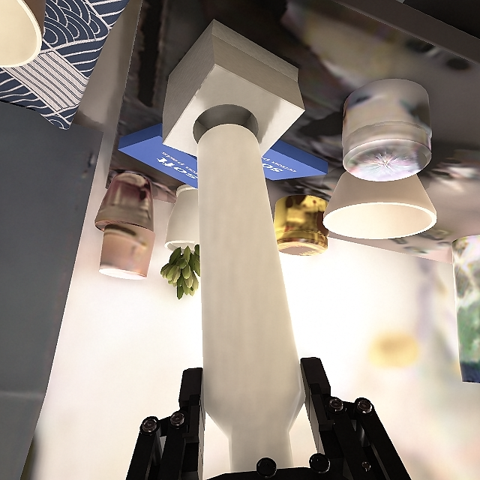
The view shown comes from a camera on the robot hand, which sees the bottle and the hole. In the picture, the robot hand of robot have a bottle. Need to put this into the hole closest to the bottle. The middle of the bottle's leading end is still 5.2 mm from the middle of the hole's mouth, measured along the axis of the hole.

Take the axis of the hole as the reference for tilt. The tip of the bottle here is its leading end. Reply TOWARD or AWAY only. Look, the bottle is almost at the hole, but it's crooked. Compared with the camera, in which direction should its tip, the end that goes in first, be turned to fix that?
TOWARD

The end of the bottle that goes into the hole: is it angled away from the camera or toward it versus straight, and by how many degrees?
Away from the camera, 8°

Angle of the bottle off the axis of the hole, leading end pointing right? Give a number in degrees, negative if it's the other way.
0

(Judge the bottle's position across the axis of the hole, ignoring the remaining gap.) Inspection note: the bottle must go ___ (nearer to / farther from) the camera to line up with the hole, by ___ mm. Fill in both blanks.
Nearer to, 12.7 mm
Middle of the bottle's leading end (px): (228, 150)
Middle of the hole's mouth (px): (225, 131)
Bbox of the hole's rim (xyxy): [192, 104, 258, 154]
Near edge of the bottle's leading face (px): (225, 123)
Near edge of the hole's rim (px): (222, 104)
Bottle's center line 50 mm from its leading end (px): (233, 202)
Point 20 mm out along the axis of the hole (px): (228, 153)
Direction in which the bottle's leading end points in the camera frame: [-0.09, -0.76, 0.64]
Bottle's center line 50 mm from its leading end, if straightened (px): (234, 210)
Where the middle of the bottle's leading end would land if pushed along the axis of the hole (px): (227, 145)
